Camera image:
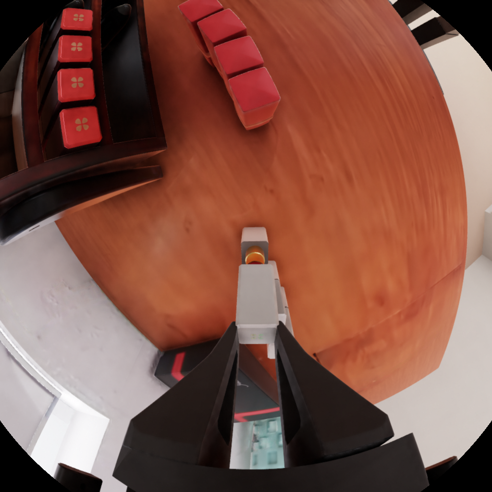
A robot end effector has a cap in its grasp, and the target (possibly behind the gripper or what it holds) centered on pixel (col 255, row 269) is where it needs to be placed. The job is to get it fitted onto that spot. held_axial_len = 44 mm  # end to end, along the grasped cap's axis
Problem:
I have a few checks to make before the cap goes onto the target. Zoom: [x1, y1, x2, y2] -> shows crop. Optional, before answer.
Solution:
[200, 230, 300, 330]
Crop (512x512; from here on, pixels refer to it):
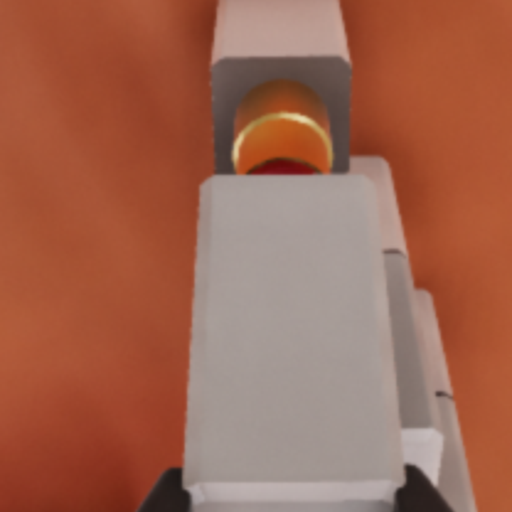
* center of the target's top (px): (284, 199)
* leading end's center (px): (287, 235)
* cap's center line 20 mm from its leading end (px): (289, 360)
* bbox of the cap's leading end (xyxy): [199, 173, 376, 290]
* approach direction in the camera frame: [0.03, -0.41, 0.91]
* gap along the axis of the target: 9.0 mm
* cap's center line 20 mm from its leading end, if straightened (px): (289, 331)
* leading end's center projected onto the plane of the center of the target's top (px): (286, 199)
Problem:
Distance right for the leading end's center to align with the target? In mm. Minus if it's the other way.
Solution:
-0.2
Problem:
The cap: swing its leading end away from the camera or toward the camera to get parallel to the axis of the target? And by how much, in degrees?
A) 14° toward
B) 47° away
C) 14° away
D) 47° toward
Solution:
C
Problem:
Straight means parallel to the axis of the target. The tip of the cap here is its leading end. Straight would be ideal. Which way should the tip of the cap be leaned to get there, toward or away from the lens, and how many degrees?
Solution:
Away from the lens, 14°
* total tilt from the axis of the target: 14°
